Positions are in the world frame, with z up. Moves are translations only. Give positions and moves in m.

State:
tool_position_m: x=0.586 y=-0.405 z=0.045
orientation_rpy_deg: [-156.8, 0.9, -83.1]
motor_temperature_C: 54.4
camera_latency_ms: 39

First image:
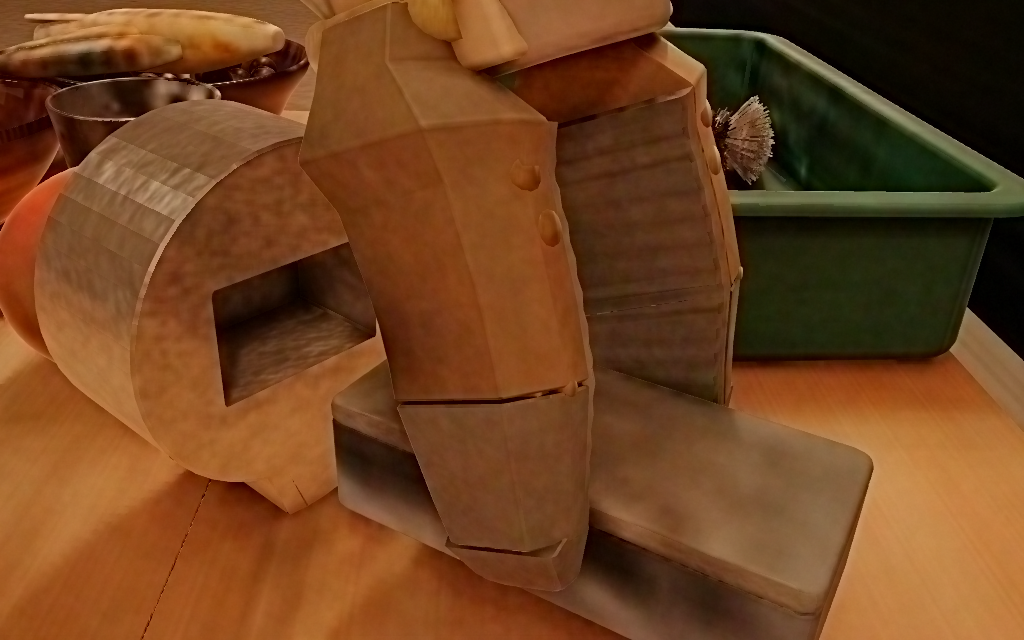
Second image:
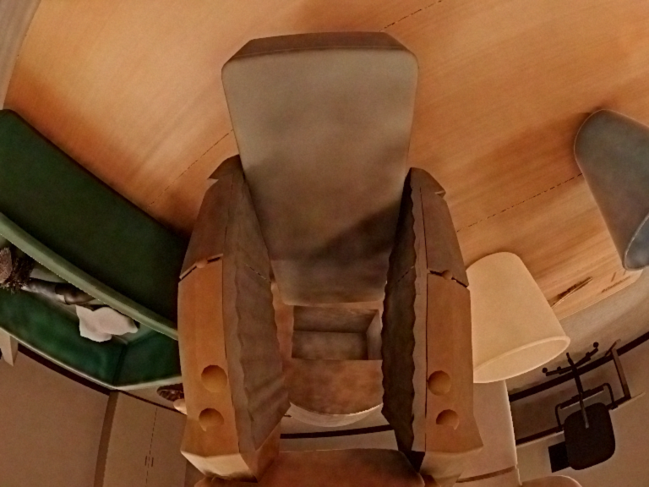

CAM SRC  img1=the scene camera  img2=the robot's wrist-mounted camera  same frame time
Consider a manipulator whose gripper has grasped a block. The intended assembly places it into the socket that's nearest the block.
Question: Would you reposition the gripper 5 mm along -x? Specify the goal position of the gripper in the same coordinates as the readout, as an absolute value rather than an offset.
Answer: x=0.581 y=-0.405 z=0.045
